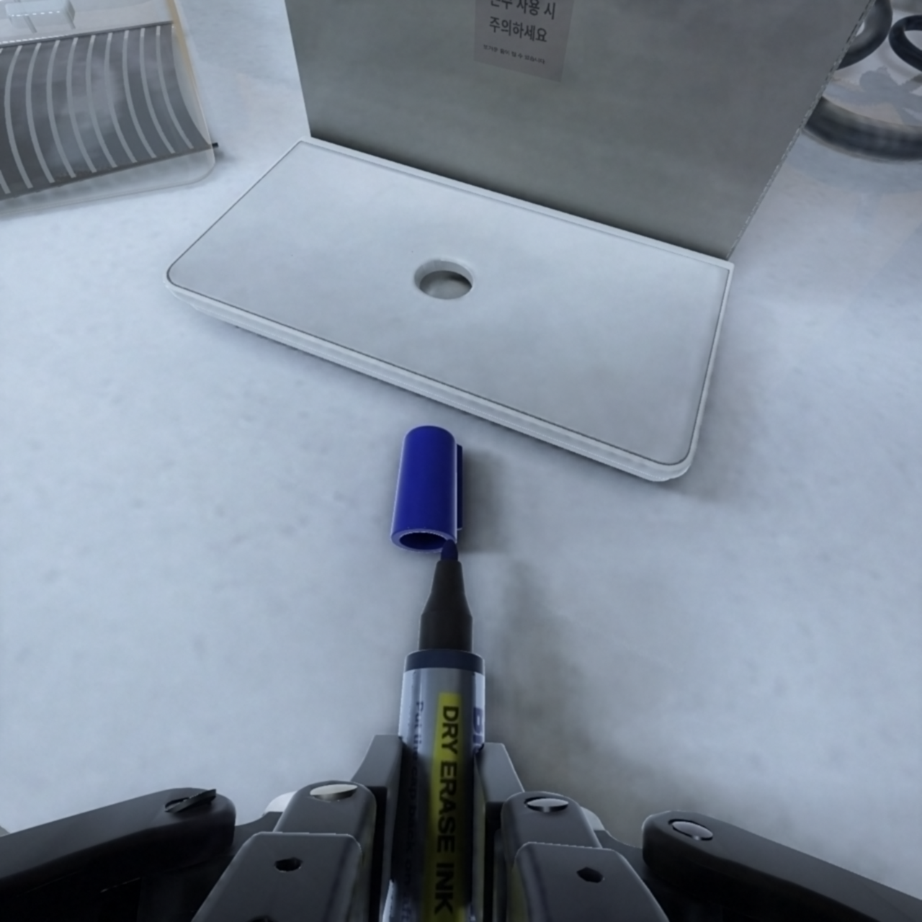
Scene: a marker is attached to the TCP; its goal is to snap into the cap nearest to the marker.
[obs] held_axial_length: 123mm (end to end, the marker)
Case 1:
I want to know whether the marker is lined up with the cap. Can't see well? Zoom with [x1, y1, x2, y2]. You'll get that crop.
[360, 470, 530, 640]
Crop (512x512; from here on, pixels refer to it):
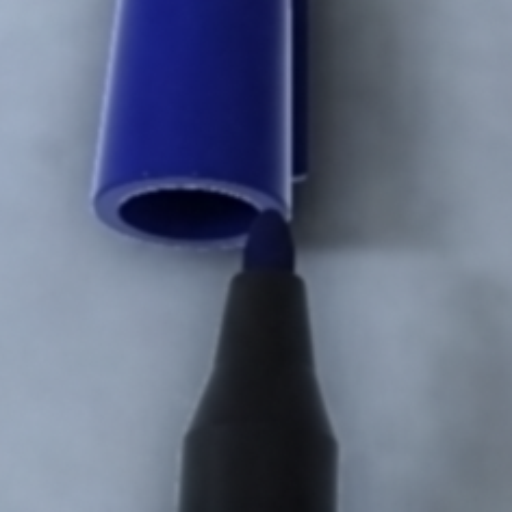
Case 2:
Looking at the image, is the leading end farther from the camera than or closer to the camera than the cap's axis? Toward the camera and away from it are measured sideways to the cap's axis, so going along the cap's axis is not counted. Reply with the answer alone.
closer
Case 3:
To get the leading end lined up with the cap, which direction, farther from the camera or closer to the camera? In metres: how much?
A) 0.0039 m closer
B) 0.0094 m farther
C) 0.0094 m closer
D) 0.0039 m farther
B
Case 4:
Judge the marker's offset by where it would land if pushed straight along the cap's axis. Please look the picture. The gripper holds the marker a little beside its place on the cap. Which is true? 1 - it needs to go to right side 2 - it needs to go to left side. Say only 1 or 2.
2
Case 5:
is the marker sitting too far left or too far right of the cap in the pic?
too far right
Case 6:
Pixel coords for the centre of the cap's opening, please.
(190, 214)
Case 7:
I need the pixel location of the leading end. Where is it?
(271, 208)
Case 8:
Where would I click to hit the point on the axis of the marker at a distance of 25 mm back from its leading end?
(258, 497)
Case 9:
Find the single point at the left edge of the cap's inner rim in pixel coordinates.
(117, 211)
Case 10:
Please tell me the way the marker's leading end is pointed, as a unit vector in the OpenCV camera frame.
[0.03, -0.84, 0.54]
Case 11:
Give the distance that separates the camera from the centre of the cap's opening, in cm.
15.3 cm
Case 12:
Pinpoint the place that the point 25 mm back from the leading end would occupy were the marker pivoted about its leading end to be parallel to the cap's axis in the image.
(259, 501)
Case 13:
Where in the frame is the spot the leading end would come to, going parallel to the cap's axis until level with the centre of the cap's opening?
(272, 179)
